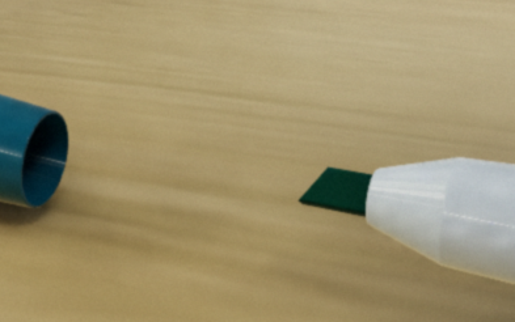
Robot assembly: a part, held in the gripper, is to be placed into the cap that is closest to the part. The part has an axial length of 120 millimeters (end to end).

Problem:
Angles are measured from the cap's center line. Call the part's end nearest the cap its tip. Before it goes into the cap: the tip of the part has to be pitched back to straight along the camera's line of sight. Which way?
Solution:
Toward the lens
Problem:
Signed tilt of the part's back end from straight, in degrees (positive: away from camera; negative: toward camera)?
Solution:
-2°
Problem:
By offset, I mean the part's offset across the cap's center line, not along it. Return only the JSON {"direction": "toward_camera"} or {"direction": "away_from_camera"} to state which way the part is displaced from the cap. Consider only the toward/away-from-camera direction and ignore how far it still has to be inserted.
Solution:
{"direction": "toward_camera"}
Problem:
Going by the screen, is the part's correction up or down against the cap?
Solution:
The correction is down on the screen.
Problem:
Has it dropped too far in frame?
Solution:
No
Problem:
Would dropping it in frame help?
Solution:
Yes
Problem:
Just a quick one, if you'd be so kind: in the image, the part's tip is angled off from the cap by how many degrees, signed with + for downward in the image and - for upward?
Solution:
+2°
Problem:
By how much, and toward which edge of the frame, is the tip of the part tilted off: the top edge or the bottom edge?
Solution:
2° toward the bottom edge
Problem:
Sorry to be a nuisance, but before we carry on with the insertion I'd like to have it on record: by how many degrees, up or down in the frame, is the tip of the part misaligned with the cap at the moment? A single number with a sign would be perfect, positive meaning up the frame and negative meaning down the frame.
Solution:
-2°
